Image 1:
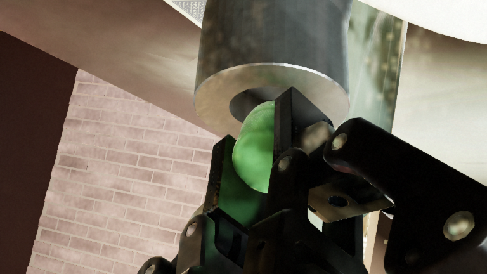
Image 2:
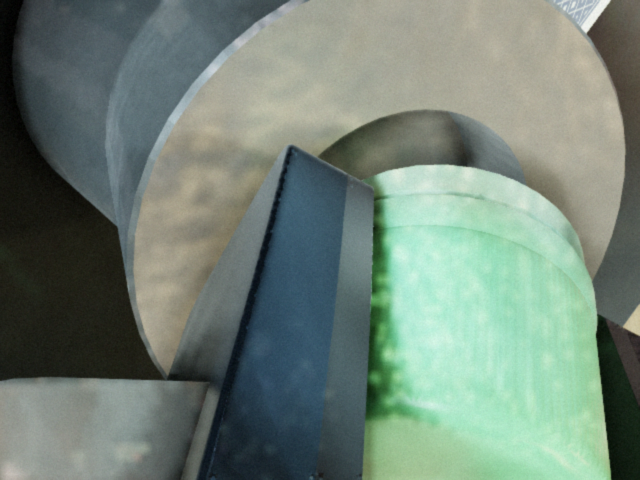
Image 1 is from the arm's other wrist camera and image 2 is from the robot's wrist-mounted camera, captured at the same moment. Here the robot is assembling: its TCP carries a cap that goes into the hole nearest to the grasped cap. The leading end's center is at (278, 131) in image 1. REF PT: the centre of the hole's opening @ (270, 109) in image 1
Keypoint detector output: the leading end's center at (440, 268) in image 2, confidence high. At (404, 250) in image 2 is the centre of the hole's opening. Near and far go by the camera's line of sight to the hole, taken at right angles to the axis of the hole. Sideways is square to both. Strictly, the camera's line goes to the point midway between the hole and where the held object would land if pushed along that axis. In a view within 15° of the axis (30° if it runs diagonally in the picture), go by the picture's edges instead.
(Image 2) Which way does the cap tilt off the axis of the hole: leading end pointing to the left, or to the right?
Right
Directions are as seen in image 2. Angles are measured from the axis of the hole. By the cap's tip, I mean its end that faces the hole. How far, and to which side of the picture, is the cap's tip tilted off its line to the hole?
34° to the right
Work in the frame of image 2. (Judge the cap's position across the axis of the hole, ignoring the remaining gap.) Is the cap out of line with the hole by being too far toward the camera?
Yes
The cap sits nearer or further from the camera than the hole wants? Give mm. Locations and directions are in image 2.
Nearer, 2.8 mm.
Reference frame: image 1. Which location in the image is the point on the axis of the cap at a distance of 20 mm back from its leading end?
(269, 159)
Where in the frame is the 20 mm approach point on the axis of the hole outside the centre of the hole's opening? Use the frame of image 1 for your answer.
(268, 158)
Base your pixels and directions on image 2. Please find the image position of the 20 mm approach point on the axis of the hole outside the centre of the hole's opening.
(508, 362)
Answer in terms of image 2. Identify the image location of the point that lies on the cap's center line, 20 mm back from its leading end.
(423, 468)
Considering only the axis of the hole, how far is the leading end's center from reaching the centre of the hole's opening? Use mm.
9.1 mm
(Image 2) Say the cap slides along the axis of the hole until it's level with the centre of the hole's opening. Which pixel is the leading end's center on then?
(399, 225)
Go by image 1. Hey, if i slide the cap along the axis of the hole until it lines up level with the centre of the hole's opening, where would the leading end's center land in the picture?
(279, 109)
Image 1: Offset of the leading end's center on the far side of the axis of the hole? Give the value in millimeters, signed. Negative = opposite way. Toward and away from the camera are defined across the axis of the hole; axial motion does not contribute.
0.2
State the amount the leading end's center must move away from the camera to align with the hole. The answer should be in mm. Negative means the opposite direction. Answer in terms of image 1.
-0.2
